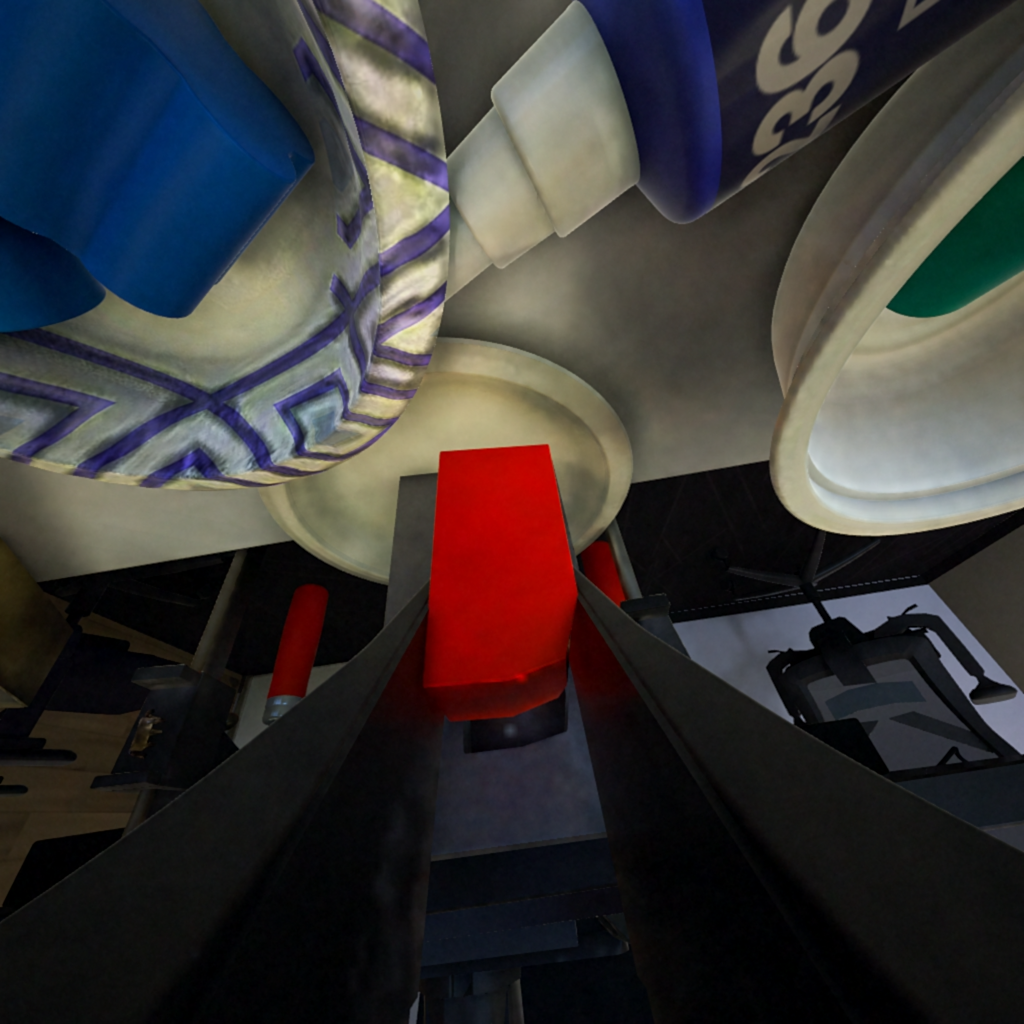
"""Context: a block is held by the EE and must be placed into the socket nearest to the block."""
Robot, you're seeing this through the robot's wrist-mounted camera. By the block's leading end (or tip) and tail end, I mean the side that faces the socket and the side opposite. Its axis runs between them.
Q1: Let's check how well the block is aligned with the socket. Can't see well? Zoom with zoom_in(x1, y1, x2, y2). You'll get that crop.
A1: zoom_in(300, 420, 710, 830)
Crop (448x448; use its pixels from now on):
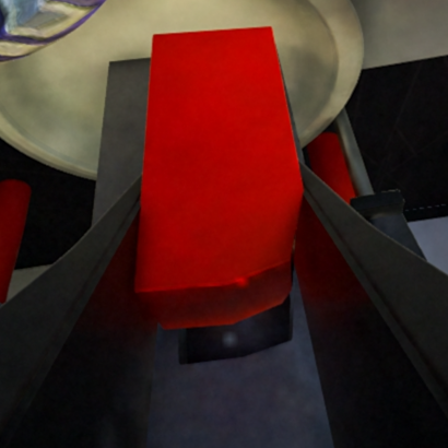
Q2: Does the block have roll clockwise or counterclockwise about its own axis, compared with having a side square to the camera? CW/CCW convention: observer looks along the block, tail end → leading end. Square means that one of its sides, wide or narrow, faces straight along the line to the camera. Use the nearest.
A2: clockwise
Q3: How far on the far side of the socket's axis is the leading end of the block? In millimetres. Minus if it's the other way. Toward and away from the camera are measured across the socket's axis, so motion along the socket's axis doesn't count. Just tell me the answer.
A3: 2
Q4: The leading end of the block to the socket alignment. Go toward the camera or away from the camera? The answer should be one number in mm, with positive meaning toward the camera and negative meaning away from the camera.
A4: 2
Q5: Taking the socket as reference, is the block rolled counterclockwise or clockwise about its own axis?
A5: clockwise
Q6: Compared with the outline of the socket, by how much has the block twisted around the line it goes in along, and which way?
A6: Clockwise, 2°.
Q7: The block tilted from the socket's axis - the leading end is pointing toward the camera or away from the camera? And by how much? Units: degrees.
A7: 0 degrees
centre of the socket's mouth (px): (230, 234)
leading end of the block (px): (224, 194)
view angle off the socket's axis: 21 degrees
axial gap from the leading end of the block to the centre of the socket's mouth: 22 mm
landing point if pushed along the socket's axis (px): (228, 228)
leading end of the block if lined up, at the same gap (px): (226, 201)
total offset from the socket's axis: 2 mm
